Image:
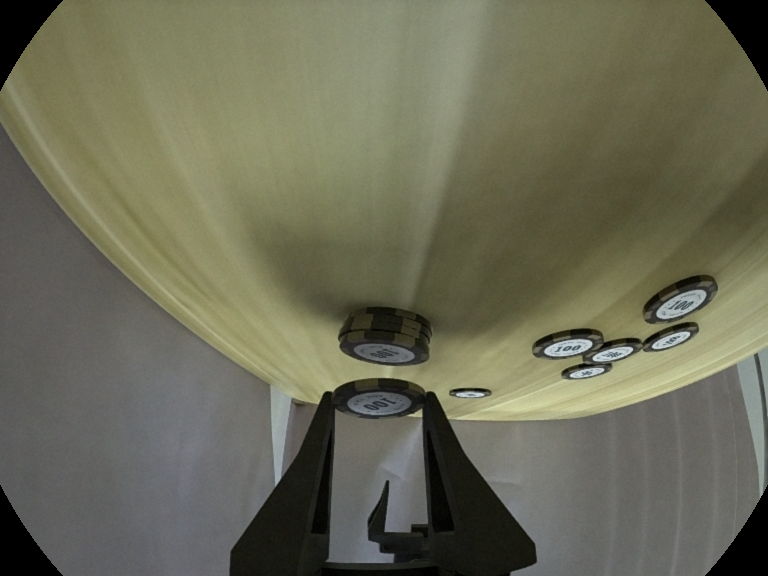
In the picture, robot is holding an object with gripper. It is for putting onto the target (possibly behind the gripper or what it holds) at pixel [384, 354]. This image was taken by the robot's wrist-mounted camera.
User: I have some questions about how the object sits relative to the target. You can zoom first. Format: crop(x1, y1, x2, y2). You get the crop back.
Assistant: crop(300, 300, 450, 450)
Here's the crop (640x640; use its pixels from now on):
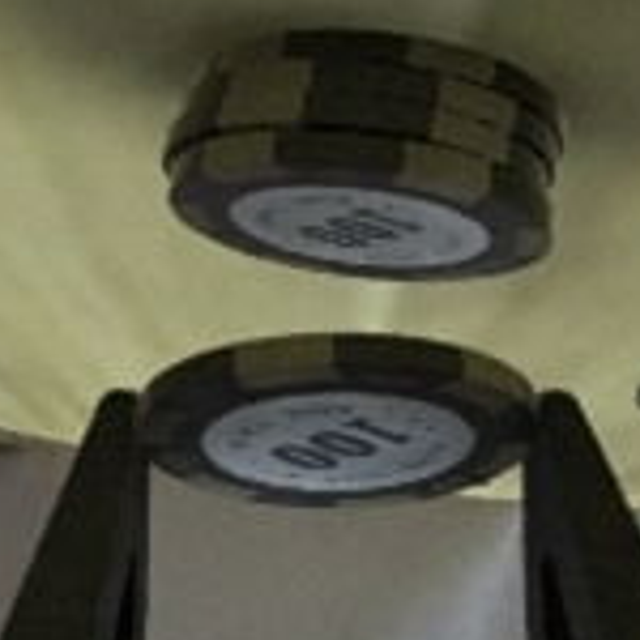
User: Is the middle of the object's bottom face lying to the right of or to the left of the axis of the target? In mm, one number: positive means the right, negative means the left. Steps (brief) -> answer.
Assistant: Leading end at x=337, y=417, target at x=358, y=231
Gap along the axis ≈ 19.4 mm
Pushed straight on, it lands at x=359, y=236
Its miss has a component of 1.7 px to the right
Scale that way ≈ 9.61 px/mm
Offset = 1.7 / 9.61 = 0.2 mm
Answer: +0.2
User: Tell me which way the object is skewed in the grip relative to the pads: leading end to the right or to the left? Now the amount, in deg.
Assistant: Unclear from this view: somewhere between 4 deg left and 27 deg right. A closer look or another angle would help.
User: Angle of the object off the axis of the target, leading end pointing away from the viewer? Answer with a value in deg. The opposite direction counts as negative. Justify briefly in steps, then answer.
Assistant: If it were straight, the object would be seen about 82° from end-on
It's seen about 68° from end-on
Its rear end leans 82 - 68 = 14° toward the viewer, so its leading end points away from the viewer
Answer: +14
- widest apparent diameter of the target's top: 389 px
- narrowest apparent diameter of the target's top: 111 px
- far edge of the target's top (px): x=353, y=279
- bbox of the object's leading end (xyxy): [136, 330, 538, 482]
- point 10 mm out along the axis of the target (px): x=347, y=324
